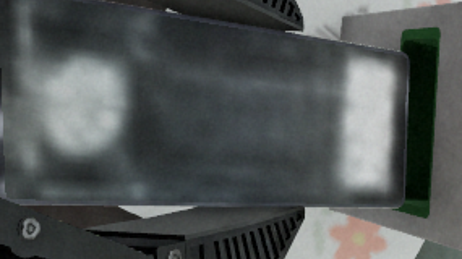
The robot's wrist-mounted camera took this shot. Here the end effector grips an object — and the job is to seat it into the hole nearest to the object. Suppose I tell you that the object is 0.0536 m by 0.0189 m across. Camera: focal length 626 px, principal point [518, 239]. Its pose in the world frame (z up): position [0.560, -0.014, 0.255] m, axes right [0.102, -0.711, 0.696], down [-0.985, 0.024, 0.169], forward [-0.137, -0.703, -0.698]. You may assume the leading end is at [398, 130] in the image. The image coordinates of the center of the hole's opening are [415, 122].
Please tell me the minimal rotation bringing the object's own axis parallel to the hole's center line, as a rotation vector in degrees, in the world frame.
[8, 0, -1]

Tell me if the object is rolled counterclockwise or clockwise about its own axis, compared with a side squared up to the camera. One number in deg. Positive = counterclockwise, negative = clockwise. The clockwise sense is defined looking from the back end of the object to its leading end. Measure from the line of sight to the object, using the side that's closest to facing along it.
0

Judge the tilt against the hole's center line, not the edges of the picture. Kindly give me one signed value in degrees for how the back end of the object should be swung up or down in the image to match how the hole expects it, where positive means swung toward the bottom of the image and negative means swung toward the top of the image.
-2°

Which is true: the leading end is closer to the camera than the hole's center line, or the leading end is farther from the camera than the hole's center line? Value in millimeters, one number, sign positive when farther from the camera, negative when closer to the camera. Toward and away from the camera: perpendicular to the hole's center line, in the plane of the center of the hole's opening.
+3.5

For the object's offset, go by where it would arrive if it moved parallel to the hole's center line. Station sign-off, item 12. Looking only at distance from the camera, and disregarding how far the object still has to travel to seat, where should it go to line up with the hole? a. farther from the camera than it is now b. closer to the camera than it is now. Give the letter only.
b
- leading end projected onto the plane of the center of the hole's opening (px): [408, 132]

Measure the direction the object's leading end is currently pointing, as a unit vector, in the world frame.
[0.02, -0.99, 0.14]
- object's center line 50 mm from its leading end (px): [250, 117]
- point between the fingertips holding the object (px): [267, 119]

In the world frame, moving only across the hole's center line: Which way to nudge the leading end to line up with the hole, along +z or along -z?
+z

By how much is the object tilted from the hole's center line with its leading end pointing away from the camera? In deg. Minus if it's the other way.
-8
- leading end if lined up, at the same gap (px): [404, 121]
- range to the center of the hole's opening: 23.1 cm

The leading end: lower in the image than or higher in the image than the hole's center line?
lower

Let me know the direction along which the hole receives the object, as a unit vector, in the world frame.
[0.00, -1.00, 0.00]

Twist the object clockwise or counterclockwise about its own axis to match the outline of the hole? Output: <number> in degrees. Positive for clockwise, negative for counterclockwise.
+1
